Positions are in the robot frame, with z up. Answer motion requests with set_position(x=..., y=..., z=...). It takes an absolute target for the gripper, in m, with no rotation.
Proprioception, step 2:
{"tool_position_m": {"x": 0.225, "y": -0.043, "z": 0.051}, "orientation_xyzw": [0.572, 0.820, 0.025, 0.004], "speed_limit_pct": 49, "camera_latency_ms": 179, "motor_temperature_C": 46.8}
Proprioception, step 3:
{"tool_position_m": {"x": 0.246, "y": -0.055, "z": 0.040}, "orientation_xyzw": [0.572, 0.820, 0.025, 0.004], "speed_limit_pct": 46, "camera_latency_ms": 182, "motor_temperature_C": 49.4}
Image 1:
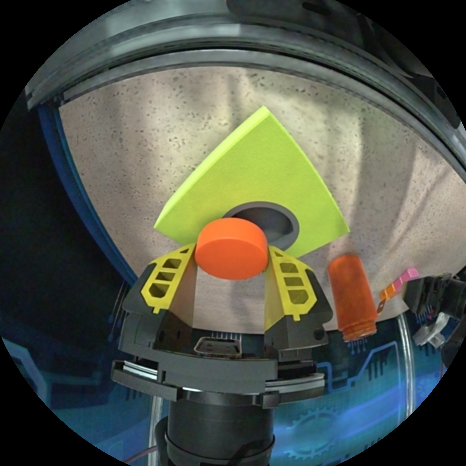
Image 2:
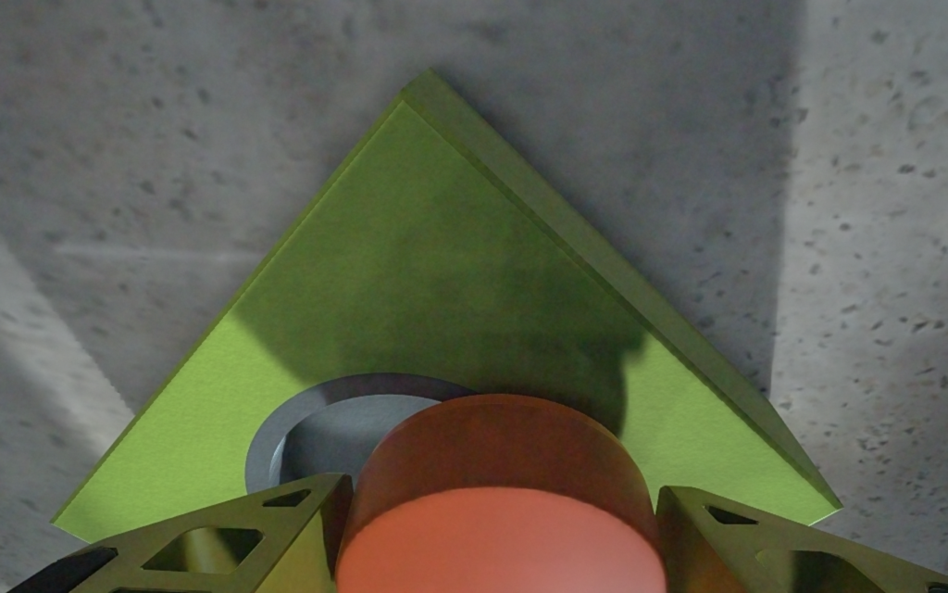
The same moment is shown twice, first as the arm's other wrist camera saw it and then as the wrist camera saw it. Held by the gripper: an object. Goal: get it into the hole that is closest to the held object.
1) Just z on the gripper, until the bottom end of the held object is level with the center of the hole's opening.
set_position(x=0.246, y=-0.055, z=0.035)

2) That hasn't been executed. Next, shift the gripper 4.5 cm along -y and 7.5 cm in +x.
set_position(x=0.321, y=-0.100, z=0.040)
